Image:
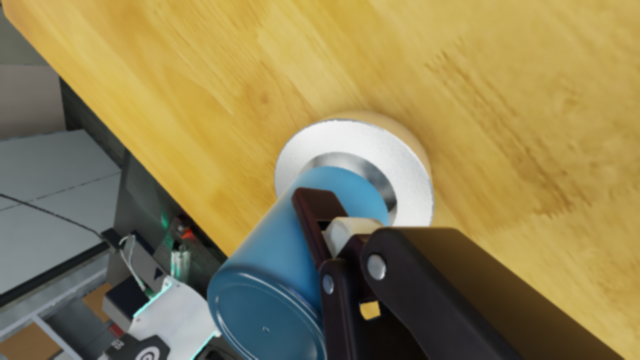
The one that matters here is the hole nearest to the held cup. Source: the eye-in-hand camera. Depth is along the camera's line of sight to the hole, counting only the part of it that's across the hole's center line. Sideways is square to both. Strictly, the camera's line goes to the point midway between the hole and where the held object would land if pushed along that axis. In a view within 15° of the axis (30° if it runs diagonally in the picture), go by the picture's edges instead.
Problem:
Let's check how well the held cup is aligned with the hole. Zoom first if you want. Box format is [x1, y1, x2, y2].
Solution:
[150, 60, 450, 360]
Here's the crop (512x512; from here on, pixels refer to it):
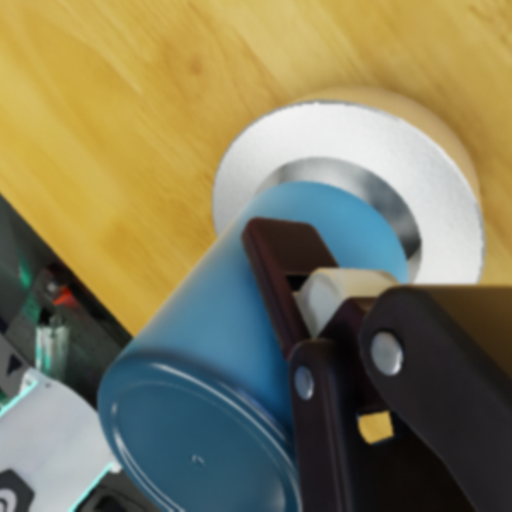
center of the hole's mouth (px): [327, 242]
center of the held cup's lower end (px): [311, 269]
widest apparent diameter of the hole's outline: 182 px
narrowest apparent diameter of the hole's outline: 147 px
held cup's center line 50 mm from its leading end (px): [261, 353]
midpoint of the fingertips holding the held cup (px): [230, 293]
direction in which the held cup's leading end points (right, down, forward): [0.35, -0.33, 0.88]
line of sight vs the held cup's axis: 35.1°
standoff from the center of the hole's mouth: 14.5 mm
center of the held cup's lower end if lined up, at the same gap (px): [316, 260]
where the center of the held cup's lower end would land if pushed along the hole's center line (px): [322, 251]

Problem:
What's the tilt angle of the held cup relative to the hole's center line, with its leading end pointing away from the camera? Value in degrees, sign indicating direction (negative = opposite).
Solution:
6.3

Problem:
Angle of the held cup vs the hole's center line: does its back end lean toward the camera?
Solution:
yes

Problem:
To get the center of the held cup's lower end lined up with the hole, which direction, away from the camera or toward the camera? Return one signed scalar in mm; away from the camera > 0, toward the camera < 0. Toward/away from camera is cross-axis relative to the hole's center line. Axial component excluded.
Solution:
-5.6

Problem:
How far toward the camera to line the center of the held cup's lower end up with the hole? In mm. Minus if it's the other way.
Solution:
5.6
